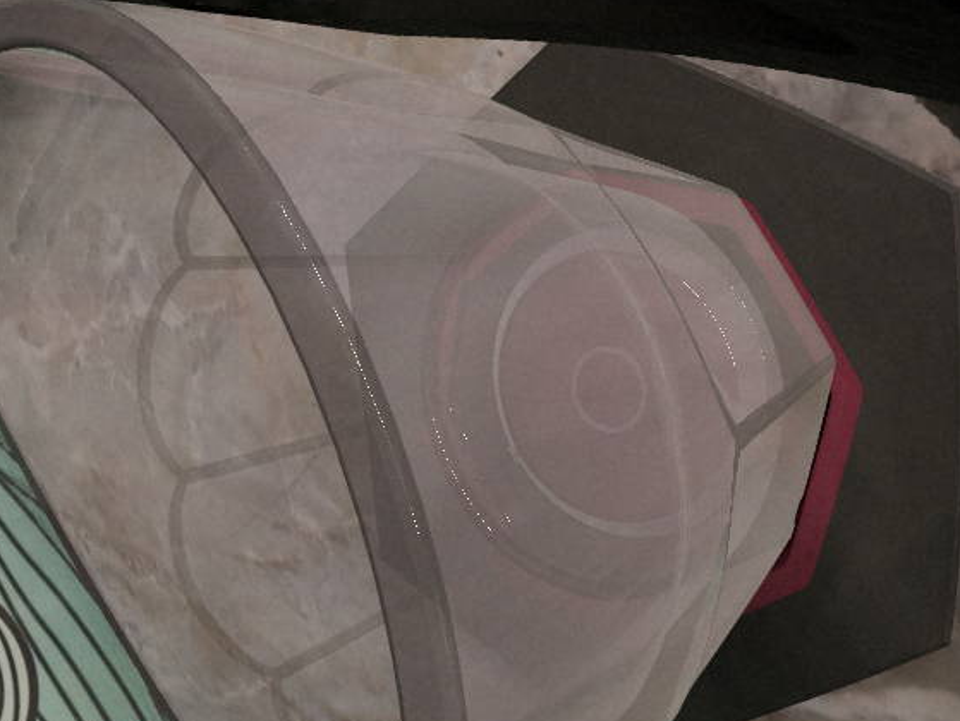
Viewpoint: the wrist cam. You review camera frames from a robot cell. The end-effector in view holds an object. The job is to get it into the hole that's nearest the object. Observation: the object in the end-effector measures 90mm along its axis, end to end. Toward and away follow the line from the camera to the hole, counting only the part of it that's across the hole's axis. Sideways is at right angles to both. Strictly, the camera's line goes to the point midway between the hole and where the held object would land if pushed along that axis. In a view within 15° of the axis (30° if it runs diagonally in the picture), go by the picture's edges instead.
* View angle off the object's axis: 30°
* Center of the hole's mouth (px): (615, 417)
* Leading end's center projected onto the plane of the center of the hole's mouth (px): (639, 377)
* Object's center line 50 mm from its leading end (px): (388, 462)
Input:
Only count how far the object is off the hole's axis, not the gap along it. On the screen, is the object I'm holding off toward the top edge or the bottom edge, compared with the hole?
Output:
top
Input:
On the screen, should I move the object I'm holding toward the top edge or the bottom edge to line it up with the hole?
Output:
bottom
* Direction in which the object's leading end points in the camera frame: [0.71, -0.17, 0.68]
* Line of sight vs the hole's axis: 29°
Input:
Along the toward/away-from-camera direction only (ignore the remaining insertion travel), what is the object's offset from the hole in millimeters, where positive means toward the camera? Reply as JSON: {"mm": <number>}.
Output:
{"mm": 6.5}
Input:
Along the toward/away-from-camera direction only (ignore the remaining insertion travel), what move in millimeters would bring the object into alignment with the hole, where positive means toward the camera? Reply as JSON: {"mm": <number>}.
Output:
{"mm": -6.5}
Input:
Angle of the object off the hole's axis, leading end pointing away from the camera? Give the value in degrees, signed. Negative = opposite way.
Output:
-1
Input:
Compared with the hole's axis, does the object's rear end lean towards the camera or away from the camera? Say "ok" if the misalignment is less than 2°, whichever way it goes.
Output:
ok
